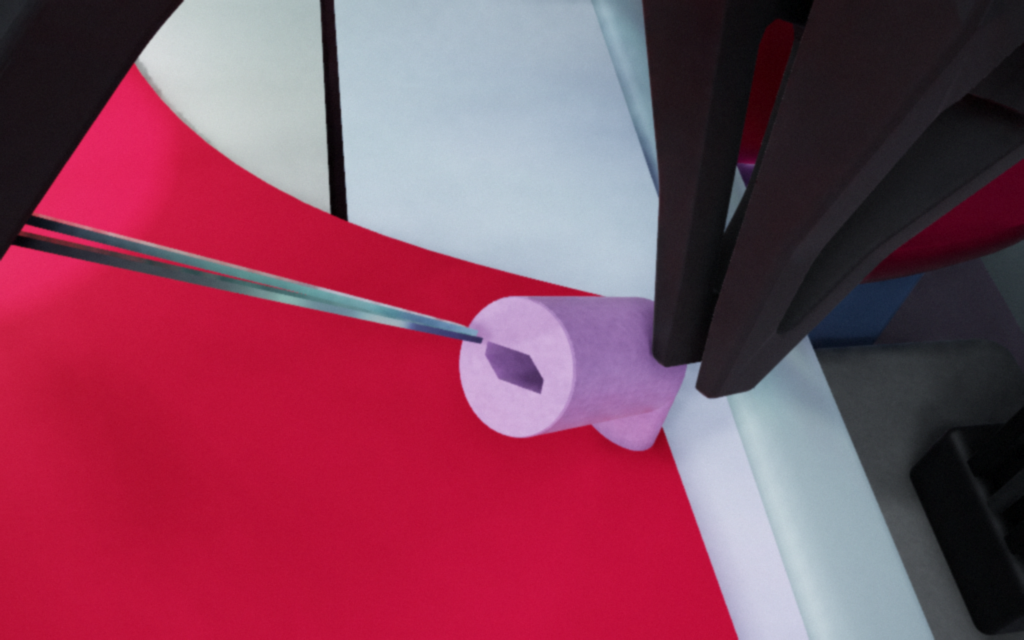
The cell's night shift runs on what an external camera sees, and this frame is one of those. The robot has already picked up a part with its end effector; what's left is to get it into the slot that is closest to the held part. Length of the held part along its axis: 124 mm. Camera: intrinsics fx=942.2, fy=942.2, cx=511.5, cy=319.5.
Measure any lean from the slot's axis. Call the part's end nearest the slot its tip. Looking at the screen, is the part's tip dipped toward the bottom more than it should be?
Yes
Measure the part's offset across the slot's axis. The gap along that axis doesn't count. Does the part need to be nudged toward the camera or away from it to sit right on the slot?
Toward it
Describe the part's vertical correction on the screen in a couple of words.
Move it down
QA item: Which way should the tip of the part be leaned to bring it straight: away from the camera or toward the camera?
The tip should be leaned 3° toward the camera.
